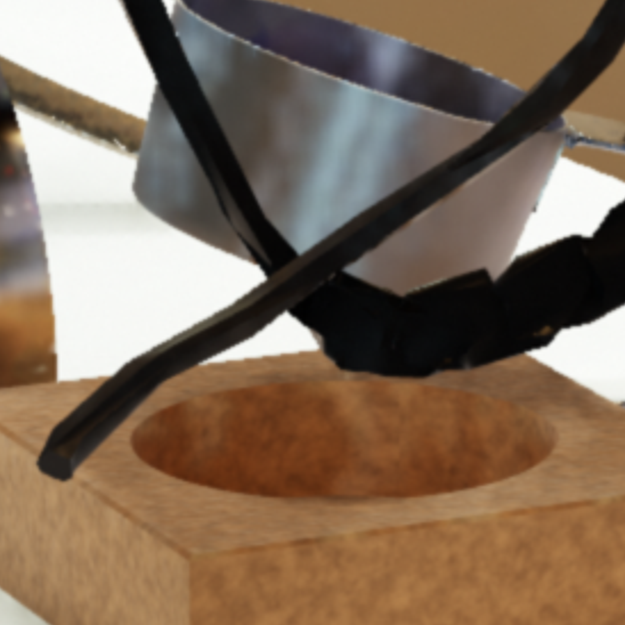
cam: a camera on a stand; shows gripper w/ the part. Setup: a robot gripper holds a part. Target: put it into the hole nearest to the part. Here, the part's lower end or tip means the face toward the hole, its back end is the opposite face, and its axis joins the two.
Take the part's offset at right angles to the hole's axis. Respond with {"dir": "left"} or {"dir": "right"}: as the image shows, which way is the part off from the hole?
{"dir": "left"}

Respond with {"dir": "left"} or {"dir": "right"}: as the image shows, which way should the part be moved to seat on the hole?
{"dir": "right"}

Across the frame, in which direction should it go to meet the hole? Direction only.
right

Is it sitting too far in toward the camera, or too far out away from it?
Too far out away from it

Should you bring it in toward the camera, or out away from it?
In toward the camera

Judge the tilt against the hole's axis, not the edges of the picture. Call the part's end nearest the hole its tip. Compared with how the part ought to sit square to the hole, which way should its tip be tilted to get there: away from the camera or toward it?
Away from the camera

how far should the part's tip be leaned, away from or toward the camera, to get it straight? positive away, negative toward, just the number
+5°

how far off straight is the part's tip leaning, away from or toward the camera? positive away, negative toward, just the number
-5°

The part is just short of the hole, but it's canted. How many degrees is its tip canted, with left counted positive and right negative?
+18°

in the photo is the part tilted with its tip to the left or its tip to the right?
left

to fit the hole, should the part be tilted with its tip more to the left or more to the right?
right
